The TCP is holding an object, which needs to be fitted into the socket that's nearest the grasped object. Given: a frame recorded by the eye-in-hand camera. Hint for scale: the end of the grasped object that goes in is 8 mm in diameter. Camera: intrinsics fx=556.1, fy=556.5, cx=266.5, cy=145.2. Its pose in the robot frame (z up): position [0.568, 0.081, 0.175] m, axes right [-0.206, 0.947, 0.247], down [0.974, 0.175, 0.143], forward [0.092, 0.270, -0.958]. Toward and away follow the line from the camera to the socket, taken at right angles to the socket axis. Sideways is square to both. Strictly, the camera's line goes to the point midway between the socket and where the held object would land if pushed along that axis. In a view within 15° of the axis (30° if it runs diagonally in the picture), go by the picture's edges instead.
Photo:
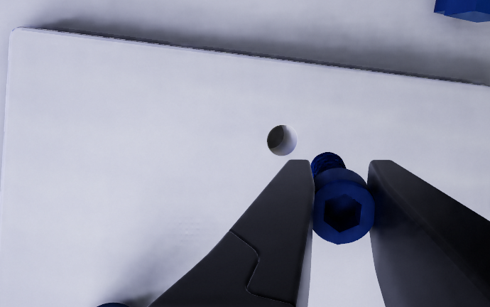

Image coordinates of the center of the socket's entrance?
(282, 140)

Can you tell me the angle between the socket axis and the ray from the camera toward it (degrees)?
18

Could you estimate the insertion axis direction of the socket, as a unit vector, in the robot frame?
[0.00, 0.00, -1.00]

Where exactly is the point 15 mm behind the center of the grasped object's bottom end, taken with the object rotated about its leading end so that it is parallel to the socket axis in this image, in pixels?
(352, 181)

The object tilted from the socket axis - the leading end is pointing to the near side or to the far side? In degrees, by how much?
10 deg to the far side

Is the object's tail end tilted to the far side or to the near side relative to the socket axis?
Near side

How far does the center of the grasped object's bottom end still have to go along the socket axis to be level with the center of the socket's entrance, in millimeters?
35.4 mm

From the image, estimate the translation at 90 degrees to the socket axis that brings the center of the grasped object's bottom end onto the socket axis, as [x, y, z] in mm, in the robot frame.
[-1.6, -1.0, 0.0]

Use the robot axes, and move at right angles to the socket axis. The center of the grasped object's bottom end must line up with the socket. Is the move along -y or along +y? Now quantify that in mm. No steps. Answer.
1.0 mm -y

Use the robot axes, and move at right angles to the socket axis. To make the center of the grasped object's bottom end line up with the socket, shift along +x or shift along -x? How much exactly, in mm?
1.6 mm -x

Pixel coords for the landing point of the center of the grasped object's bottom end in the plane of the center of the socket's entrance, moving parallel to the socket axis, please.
(284, 146)

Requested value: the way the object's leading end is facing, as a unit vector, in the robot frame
[-0.15, 0.22, -0.96]

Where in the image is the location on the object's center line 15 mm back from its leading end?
(334, 189)

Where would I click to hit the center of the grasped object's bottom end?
(327, 168)

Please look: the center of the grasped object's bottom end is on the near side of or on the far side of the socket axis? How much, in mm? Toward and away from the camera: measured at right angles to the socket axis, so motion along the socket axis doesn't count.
1.4 mm to the far side

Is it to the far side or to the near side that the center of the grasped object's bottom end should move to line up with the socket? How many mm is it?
1.4 mm to the near side

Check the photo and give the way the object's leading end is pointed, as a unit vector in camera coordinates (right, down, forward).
[0.01, -0.25, 0.97]

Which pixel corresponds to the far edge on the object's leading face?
(342, 176)

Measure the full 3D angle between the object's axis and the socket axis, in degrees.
16
